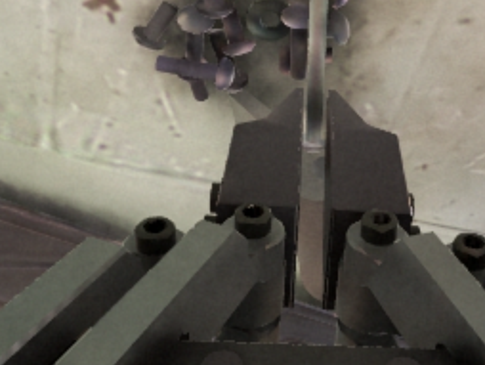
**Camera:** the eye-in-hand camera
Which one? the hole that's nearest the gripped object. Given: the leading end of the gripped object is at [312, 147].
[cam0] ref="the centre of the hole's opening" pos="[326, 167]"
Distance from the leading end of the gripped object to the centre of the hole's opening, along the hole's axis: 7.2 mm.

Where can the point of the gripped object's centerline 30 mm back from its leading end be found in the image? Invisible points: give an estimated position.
[316, 42]
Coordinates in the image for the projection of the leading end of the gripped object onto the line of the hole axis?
[324, 146]
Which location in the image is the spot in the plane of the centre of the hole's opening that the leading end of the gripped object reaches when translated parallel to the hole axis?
[315, 168]
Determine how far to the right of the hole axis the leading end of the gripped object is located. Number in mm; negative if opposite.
-2.8
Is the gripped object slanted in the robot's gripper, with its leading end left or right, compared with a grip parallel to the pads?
right
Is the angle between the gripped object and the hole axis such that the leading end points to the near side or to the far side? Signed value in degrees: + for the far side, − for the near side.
-1.1
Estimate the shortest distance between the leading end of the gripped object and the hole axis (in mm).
2.8 mm
